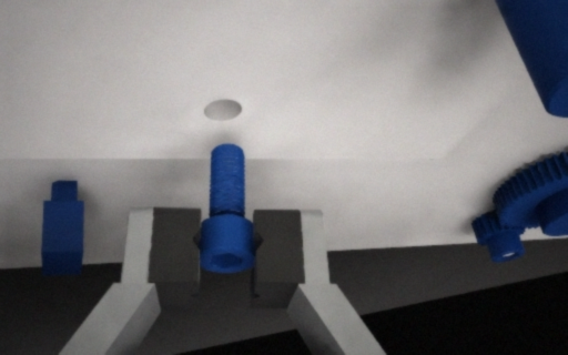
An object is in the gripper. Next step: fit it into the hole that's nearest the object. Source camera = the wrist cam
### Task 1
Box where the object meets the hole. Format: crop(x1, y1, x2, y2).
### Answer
crop(110, 90, 320, 300)
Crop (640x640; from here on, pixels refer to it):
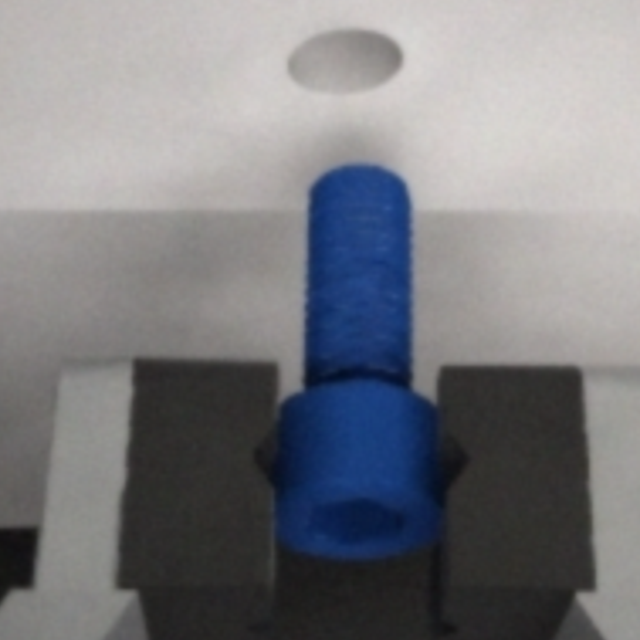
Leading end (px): (360, 195)
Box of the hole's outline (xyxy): [289, 31, 401, 97]
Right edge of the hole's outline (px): (402, 58)
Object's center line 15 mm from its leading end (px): (358, 359)
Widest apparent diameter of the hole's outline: 113 px
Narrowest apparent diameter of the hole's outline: 65 px
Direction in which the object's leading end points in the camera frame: [-0.05, -0.83, 0.56]
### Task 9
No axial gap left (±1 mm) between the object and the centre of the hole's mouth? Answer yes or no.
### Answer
No
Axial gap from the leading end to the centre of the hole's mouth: 10.4 mm
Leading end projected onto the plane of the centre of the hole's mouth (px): (346, 86)
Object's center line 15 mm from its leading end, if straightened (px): (382, 367)
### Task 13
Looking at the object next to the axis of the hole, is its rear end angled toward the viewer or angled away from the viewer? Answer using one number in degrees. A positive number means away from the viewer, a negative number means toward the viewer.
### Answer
-6
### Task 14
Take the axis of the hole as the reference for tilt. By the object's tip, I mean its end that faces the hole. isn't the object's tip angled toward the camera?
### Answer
no
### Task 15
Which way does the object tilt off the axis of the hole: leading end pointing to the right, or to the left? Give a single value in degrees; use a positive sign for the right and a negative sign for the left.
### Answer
7
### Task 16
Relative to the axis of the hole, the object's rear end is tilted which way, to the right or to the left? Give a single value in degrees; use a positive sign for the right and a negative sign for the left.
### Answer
-7
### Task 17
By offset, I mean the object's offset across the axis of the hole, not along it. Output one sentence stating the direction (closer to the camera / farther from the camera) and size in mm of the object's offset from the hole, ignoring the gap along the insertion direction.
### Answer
The object is 3.0 mm farther from the camera.
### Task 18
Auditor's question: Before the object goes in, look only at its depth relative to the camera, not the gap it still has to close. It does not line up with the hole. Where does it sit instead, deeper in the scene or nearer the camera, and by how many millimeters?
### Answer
Deeper in the scene, 3.0 mm
